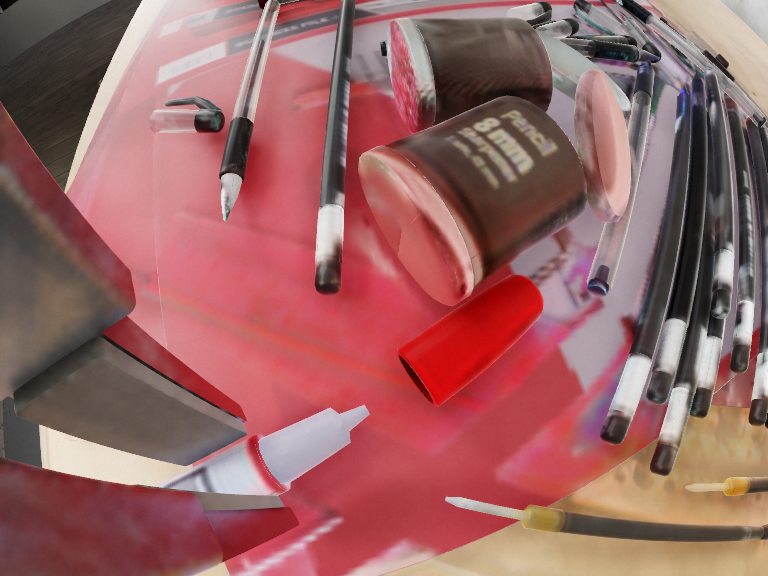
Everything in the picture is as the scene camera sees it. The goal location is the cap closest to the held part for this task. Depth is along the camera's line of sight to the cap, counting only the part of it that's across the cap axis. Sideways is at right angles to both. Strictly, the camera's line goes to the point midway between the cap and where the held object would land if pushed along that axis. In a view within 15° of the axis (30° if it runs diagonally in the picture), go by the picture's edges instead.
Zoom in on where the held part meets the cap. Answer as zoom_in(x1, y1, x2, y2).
zoom_in(220, 306, 490, 576)
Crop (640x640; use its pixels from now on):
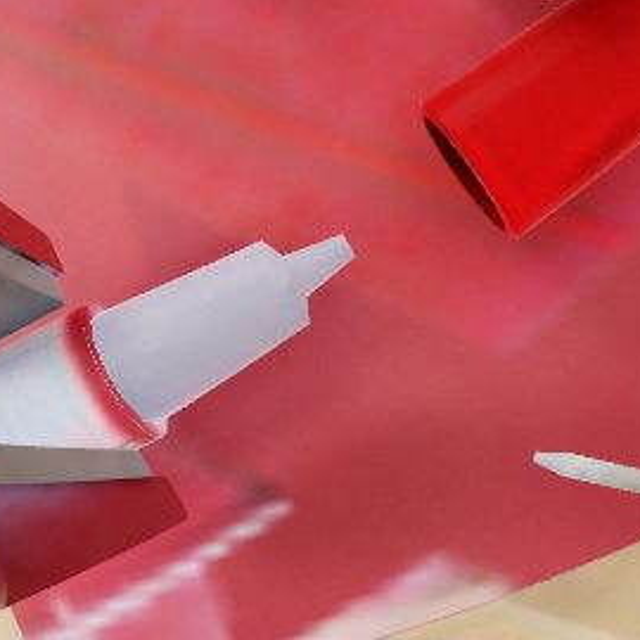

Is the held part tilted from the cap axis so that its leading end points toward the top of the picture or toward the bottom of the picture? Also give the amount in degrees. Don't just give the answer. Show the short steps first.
Leading end at (348, 245)
30 mm back along its center line: (76, 391)
If it were straight, that would be at (89, 410)
The difference has a component of 22.8 px toward the top of the picture
At about 10.49 px/mm, that's 22.8 / 10.49 = 2.2 mm
Its back end leans asin(2.2 / 30) = 4° that way, so its leading end points toward the bottom of the picture
=> Down, 4°

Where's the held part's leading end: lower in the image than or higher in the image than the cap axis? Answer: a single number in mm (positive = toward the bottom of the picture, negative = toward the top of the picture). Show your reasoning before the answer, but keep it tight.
Leading end at (348, 245), cap at (464, 174)
Gap along the axis ≈ 12.8 mm
Pushed straight in, it lands at (462, 167)
Its miss has a component of 6.8 px toward the top of the picture
Scale that way ≈ 10.49 px/mm
Offset = 6.8 / 10.49 = 0.6 mm
=> -0.6
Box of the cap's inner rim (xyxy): [423, 116, 506, 231]
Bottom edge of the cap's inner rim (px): (505, 232)
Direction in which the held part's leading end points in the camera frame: [0.86, -0.48, 0.17]
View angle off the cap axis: 83°
